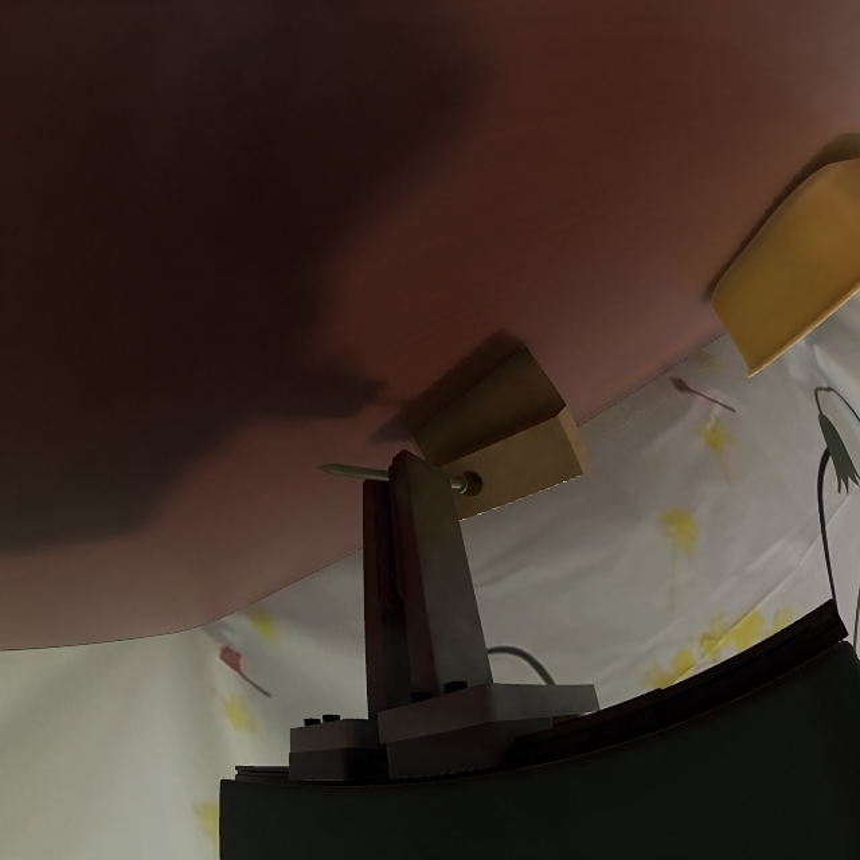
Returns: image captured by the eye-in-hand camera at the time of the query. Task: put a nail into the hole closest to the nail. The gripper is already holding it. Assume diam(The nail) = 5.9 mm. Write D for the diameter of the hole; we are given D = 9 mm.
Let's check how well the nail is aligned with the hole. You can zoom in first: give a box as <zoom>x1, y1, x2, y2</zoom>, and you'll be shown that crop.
<zoom>390, 410, 530, 550</zoom>
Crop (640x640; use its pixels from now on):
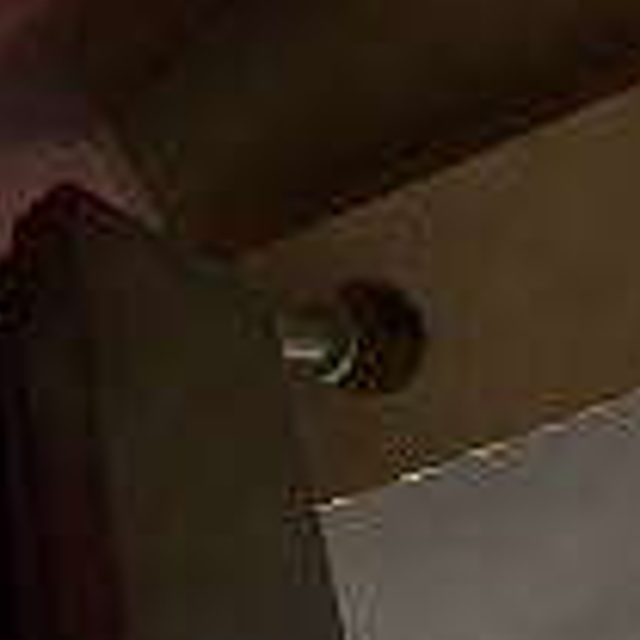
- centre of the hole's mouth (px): [368, 338]
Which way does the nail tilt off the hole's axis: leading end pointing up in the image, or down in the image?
down
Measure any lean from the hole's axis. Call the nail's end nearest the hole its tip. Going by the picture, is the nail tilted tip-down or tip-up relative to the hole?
tip-down
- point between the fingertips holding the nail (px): [75, 318]
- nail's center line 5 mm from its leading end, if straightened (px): [300, 361]
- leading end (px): [324, 341]
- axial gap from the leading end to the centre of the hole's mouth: 2.0 mm
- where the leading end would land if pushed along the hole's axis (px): [333, 334]
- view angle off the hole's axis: 25°
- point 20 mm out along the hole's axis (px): [269, 425]
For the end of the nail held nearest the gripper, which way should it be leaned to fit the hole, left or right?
right
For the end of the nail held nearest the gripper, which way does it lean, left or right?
left
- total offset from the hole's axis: 2.8 mm
